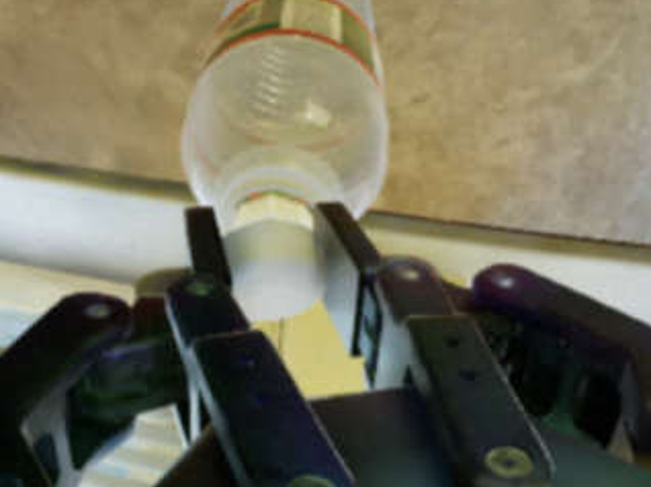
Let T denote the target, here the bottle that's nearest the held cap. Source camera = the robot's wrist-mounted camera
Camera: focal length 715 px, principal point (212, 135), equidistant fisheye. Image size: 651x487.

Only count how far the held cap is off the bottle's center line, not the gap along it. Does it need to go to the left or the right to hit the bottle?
right

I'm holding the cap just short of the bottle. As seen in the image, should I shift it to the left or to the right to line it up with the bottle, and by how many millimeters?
To the right, 1 mm

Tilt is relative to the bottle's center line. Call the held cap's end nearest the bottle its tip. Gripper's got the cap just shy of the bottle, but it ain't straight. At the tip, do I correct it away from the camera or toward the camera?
Away

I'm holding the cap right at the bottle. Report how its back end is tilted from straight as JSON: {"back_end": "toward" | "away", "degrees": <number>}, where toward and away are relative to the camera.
{"back_end": "away", "degrees": 11}

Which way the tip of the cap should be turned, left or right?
It should be turned to the right.

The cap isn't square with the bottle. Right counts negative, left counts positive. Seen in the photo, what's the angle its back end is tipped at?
-14°

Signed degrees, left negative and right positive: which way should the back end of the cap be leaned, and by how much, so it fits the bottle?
-14°

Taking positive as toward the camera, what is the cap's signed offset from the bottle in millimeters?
+3 mm

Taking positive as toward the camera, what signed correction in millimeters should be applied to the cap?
-3 mm

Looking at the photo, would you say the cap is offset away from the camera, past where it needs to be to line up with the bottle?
No
